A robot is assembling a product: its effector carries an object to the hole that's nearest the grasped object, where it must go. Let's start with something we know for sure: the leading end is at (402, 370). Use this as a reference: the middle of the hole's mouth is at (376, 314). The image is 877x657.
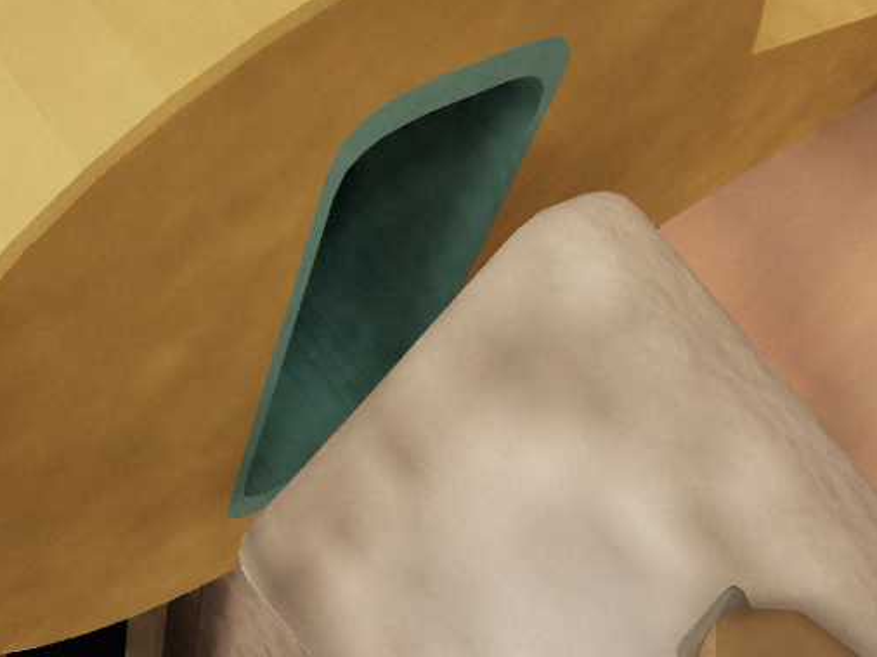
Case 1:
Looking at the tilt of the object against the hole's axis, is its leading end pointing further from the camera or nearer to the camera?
Nearer
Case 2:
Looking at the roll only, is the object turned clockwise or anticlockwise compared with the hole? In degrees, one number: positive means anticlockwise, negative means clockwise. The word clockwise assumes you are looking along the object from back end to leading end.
-18.6
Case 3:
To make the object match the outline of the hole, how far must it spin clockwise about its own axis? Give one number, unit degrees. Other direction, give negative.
-18.6
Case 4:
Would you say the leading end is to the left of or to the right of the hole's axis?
Left
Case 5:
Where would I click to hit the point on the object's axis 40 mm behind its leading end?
(615, 634)
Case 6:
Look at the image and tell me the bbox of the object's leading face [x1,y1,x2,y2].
[240, 182, 587, 527]
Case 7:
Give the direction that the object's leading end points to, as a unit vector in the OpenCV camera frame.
[-0.64, -0.75, 0.20]
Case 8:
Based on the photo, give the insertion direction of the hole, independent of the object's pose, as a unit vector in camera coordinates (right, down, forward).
[-0.63, -0.71, 0.32]
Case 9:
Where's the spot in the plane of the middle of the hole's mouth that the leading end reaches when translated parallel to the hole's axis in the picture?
(368, 328)
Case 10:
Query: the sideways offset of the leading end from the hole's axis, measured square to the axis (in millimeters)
2.8 mm
